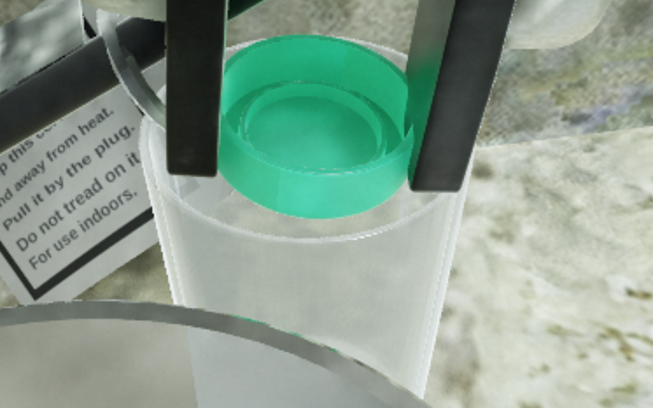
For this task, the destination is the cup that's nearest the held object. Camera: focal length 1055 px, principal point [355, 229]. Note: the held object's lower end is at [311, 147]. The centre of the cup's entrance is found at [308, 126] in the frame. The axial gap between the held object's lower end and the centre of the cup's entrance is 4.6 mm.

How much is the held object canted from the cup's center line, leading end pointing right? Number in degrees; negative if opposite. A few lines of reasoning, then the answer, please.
Leading end at [311, 147]
10 mm back along its center line: [318, 95]
If it were straight, that would be at [311, 92]
The difference has a component of 7.2 px right
At about 7.11 px/mm, that's 7.2 / 7.11 = 1.0 mm
Its top leans asin(1.0 / 10) = 6° that way, so its leading end points left
=> -6

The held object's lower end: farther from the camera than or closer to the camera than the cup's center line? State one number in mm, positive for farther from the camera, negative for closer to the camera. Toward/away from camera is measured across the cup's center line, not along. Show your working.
Leading end at [311, 147], cup at [308, 126]
Gap along the axis ≈ 4.6 mm
Pushed straight in, it lands at [311, 171]
Its miss has a component of 44.6 px closer to the camera
Scale that way ≈ 4.11 px/mm
Offset = 44.6 / 4.11 = 10.9 mm
=> -10.9

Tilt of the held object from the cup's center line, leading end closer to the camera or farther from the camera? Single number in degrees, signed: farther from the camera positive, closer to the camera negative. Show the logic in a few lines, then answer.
If it were straight, the held object would be seen about 51° from end-on
It's seen about 47° from end-on
Its top leans 51 - 47 = 4° closer to the camera, so its leading end points farther from the camera
=> 4

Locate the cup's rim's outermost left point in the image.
[148, 127]

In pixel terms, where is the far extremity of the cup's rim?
[308, 38]

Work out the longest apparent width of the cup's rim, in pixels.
318 px

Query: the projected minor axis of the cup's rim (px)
197 px

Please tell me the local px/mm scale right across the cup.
6.3

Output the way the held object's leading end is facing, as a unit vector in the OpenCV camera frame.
[-0.13, 0.67, 0.73]
